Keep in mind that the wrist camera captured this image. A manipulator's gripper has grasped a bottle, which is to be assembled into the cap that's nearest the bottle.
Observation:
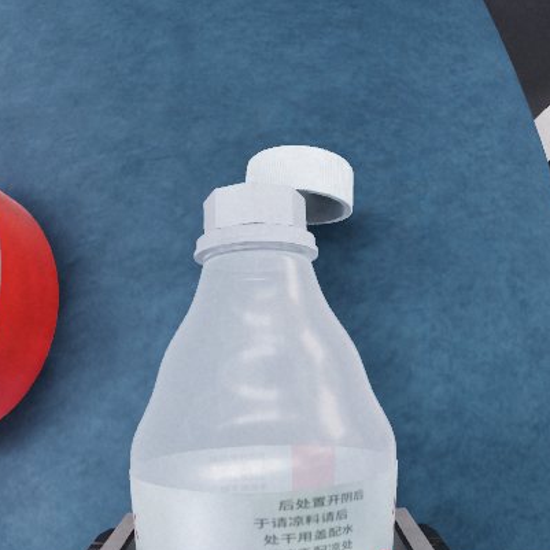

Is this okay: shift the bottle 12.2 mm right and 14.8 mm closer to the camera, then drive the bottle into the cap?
No. That move goes the wrong way. Tilt the bottle's back end 6° left, pivoting on its leading end. Move the bottle 12.2 mm right and 14.8 mm farther from the camera. Then slide it straight in.
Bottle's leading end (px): x=254, y=199
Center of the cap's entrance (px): x=297, y=208
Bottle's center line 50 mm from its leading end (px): x=260, y=387
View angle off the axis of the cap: 71°
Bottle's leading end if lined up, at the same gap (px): x=297, y=219
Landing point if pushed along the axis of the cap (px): x=255, y=187
